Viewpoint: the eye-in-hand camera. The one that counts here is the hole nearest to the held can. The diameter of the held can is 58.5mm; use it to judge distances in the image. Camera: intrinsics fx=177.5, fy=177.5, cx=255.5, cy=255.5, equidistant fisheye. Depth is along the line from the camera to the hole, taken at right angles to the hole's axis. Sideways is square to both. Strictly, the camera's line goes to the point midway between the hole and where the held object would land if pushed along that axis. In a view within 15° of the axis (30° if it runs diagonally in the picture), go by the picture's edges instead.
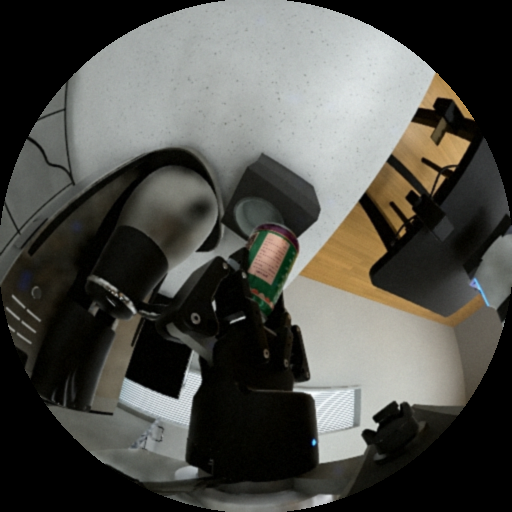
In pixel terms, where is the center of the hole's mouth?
(257, 221)

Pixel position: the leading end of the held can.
(277, 238)

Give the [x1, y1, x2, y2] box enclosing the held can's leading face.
[257, 221, 298, 253]

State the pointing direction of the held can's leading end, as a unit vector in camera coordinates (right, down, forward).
[0.42, -0.75, 0.51]

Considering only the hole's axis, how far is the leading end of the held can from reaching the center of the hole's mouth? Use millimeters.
10.2 mm

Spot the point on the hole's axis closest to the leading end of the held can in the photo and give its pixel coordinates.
(253, 226)

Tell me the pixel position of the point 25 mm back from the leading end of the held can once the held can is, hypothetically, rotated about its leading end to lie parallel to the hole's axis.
(269, 253)

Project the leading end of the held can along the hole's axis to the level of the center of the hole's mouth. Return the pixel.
(280, 233)

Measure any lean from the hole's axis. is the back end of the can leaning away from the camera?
yes
